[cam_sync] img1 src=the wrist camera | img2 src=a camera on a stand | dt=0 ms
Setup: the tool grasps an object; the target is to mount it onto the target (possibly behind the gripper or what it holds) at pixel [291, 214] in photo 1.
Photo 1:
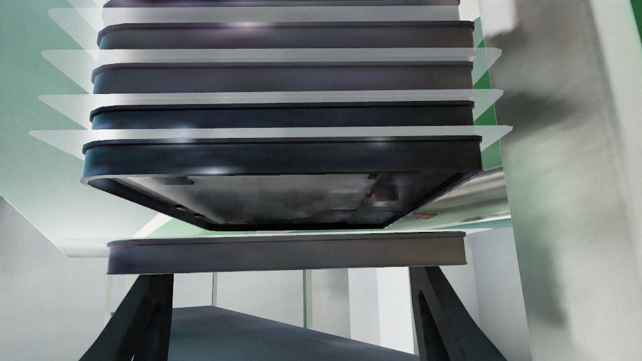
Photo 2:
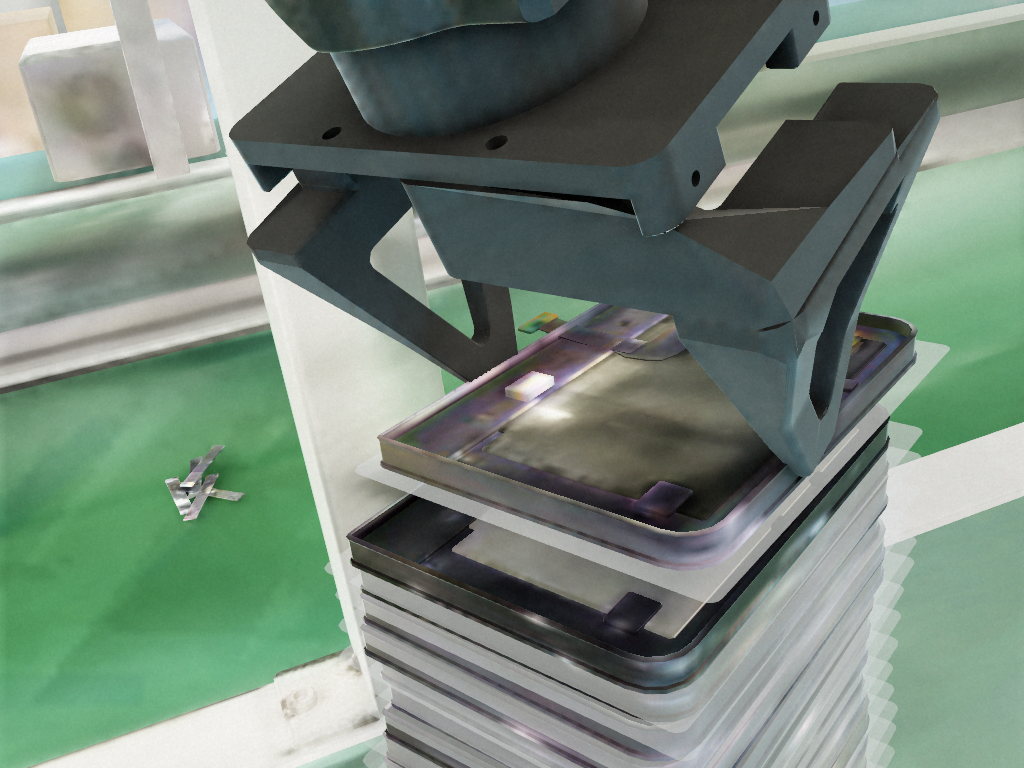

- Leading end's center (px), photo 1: (292, 246)
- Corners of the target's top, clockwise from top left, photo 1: (54, 178), (490, 169), (385, 228), (209, 233)
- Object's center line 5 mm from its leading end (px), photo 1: (292, 259)
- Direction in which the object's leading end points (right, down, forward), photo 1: [-0.03, -0.98, 0.22]
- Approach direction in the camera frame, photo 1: [-0.03, -0.97, 0.23]
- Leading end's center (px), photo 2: (666, 405)
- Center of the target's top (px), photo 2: (636, 467)
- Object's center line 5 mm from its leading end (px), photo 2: (665, 388)
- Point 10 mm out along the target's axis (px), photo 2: (634, 432)
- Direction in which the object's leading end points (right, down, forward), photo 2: [0.11, 0.90, 0.43]
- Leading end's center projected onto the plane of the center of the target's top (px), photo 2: (668, 441)
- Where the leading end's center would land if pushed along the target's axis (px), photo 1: (292, 219)

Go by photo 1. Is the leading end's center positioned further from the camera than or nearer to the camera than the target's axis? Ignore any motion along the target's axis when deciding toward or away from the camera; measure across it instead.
Further

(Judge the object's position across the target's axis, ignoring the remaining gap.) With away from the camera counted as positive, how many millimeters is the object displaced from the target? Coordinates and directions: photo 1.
15 mm

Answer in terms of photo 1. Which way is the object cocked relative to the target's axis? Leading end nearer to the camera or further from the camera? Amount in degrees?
1 deg nearer

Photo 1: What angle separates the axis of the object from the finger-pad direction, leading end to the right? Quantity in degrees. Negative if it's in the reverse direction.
1

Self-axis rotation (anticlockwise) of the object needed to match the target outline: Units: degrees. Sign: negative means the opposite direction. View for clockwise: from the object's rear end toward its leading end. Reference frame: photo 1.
1

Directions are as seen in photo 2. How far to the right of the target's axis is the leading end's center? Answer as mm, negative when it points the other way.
8

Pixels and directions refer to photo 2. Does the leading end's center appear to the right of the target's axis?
Yes

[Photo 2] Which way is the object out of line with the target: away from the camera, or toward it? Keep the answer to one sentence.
It is out of line away from the camera.

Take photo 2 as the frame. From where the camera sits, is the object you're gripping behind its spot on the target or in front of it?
Behind
